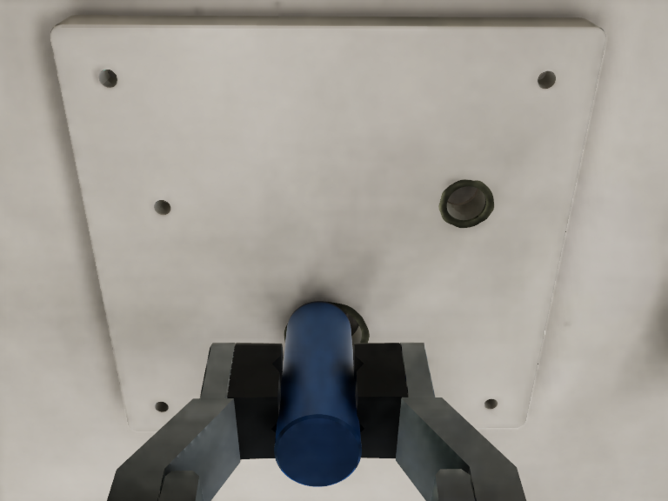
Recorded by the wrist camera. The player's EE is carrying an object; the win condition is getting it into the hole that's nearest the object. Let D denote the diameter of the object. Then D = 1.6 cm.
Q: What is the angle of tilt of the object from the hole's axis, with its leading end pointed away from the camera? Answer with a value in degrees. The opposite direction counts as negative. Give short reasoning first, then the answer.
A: Leading end at (318, 329)
30 mm back along its center line: (318, 395)
If it were straight, that would be at (319, 415)
The difference has a component of 18.4 px towards the camera
At about 3.55 px/mm, that's 18.4 / 3.55 = 5.2 mm
Its rear end leans asin(5.2 / 30) = 10° that way, so its leading end points away from the camera
Answer: +10
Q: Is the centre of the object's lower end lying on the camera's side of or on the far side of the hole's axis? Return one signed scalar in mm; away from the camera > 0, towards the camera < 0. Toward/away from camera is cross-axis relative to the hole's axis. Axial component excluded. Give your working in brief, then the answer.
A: Leading end at (318, 329), hole at (326, 336)
Gap along the axis ≈ 1.8 mm
Pushed straight in, it lands at (318, 324)
Its miss has a component of 12.1 px towards the camera
Scale that way ≈ 3.15 px/mm
Offset = 12.1 / 3.15 = 3.8 mm
Answer: -3.8
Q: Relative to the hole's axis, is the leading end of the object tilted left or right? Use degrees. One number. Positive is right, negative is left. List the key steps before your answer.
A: Leading end at (318, 329)
30 mm back along its center line: (318, 395)
If it were straight, that would be at (319, 415)
The difference has a component of 0.3 px left
At about 4.77 px/mm, that's 0.3 / 4.77 = 0.1 mm
Its rear end leans asin(0.1 / 30) = 0° that way
Answer: 0
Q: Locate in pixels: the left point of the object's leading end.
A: (286, 329)
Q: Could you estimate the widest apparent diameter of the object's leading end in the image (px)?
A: 64 px
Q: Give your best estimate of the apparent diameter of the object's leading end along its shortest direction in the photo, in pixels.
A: 57 px
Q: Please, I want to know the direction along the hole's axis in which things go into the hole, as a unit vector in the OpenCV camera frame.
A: [-0.02, -0.51, 0.86]
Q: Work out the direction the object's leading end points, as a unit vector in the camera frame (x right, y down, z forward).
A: [-0.02, -0.35, 0.94]
